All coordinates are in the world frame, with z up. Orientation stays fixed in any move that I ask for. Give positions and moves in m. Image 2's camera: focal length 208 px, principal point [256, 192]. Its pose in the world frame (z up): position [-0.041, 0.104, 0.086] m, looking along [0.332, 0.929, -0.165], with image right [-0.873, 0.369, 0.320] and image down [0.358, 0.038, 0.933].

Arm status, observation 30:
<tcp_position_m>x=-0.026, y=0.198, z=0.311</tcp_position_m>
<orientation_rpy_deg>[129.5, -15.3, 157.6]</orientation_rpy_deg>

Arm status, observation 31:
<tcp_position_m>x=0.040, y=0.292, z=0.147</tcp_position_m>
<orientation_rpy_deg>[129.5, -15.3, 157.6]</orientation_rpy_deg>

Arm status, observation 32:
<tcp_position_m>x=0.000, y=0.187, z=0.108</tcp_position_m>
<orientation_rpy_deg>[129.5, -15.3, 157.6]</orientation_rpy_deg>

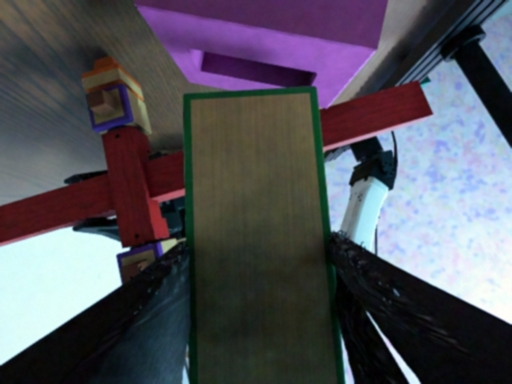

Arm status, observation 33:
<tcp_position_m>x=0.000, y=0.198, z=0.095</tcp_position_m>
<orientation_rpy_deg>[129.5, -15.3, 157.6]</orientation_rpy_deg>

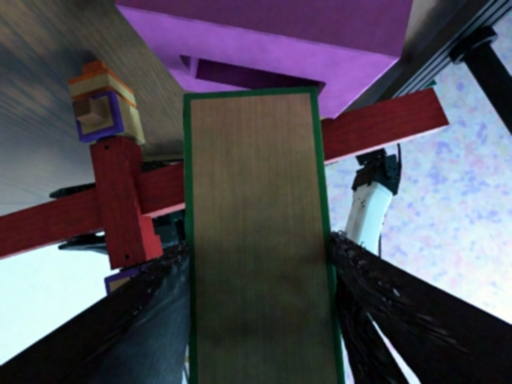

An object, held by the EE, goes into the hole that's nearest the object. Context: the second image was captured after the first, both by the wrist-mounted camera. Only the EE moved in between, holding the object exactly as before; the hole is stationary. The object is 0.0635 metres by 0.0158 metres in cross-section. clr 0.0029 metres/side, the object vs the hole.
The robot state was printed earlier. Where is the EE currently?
x=0.000, y=0.198, z=0.095

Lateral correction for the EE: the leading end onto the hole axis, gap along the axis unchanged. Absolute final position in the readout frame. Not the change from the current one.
x=0.000, y=0.198, z=0.095

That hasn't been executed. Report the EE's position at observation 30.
x=-0.026, y=0.198, z=0.311

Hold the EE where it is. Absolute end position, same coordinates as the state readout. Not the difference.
x=0.000, y=0.198, z=0.095
